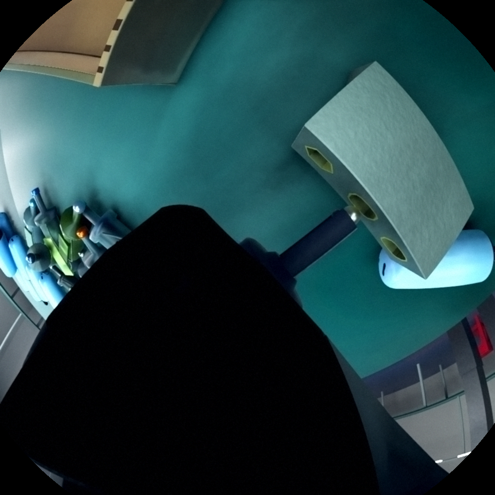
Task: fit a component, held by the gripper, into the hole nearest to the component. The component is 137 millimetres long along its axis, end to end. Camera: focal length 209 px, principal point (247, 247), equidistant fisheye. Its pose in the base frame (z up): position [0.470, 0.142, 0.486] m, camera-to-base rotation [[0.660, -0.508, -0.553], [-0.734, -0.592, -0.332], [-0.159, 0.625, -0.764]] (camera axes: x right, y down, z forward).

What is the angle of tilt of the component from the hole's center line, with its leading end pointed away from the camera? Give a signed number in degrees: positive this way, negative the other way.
3

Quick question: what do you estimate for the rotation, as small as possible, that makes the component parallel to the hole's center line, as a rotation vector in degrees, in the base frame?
[3, 1, 8]

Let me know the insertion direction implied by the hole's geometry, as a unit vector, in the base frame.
[0.93, 0.00, -0.38]

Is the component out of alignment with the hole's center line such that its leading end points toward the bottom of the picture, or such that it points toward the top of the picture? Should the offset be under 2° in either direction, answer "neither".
Down

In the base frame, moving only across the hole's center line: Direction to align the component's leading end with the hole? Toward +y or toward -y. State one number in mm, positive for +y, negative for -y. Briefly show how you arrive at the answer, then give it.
Move toward the bottom of the picture ≈ 0.5 mm, along [0.22, -0.82, 0.53]
Move further from the camera ≈ 0.2 mm, along [-0.31, -0.57, -0.76]
y: 0.5 × -0.82 + 0.2 × -0.57 = -0.5 mm
So: -0.5

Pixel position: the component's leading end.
(358, 209)

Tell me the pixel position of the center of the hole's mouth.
(362, 207)

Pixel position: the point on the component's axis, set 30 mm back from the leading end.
(296, 258)

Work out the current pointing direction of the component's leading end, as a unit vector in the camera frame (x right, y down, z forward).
[0.77, -0.61, -0.20]

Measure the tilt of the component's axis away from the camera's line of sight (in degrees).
71°

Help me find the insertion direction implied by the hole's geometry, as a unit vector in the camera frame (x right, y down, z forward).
[0.67, -0.71, -0.22]

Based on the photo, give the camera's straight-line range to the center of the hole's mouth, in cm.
8.3 cm

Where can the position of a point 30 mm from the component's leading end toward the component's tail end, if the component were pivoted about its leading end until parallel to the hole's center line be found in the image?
(303, 266)

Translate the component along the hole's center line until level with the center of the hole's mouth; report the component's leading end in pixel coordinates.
(361, 205)
